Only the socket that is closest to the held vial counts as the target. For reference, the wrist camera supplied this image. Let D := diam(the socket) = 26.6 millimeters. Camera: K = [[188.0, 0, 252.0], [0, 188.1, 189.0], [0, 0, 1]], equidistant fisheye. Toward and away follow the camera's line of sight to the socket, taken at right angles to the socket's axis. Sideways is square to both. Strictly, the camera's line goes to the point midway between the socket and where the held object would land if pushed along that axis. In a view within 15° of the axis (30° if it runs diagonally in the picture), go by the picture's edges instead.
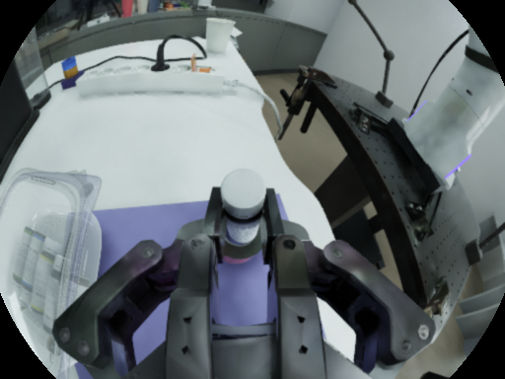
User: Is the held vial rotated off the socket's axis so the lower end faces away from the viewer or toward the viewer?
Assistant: away
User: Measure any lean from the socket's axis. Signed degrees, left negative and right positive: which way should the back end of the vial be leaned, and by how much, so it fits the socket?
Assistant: +7°
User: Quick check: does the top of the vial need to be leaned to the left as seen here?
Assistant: No.
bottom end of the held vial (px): [242, 230]
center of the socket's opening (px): [238, 229]
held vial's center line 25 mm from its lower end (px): [243, 221]
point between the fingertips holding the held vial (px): [243, 201]
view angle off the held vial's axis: 14°
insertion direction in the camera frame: [-0.23, 0.54, 0.81]
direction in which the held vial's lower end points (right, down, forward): [-0.05, 0.45, 0.89]
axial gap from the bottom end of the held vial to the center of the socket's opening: 5 mm
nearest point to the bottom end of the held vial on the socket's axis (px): [239, 227]
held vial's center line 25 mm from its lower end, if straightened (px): [249, 217]
